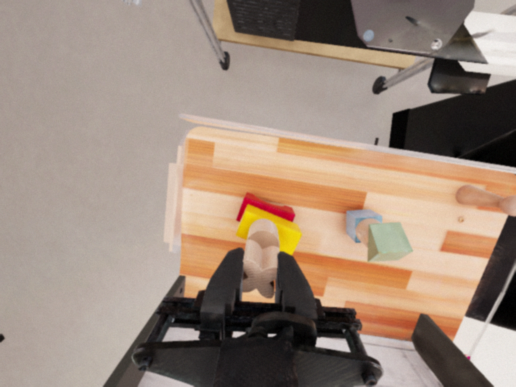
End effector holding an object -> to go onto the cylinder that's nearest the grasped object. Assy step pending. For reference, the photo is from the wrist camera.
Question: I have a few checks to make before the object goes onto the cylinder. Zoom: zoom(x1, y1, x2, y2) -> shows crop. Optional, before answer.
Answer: zoom(210, 210, 310, 310)
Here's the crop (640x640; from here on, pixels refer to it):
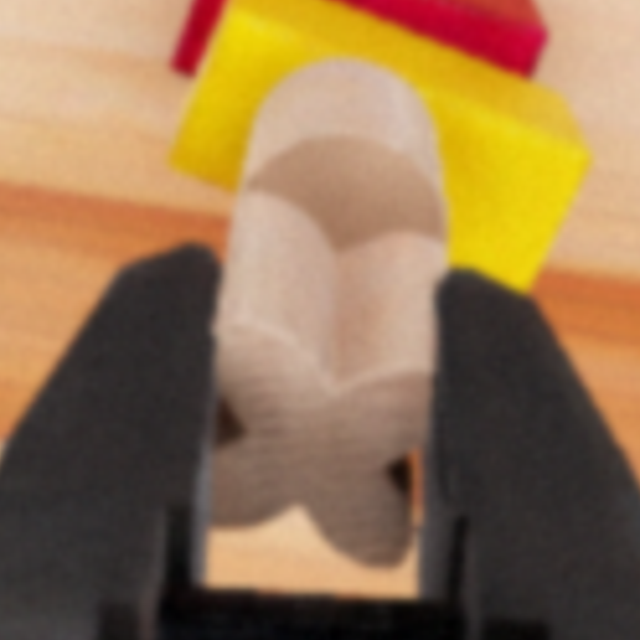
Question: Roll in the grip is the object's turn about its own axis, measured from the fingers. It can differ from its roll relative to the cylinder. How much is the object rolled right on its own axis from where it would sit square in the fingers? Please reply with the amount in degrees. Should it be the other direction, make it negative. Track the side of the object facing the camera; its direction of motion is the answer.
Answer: 10
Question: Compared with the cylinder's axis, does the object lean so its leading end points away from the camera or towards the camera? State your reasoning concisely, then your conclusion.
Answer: Leading end at (320, 306)
20 mm back along its center line: (315, 420)
If it were straight, that would be at (315, 405)
The difference has a component of 15.3 px away from the camera
At about 8.74 px/mm, that's 15.3 / 8.74 = 1.8 mm
Its back end leans asin(1.8 / 20) = 5° that way, so its leading end points towards the camera
So: Towards
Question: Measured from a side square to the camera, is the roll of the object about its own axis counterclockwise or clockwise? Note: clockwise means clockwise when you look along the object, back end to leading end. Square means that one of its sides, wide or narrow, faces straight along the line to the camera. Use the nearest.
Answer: Clockwise
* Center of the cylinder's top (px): (341, 233)
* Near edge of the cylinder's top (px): (345, 130)
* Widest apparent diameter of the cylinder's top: 216 px
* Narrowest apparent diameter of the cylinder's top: 200 px
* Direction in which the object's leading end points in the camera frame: [0.03, -0.29, 0.96]
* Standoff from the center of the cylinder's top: 19.8 mm
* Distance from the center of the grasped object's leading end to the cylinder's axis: 2.2 mm
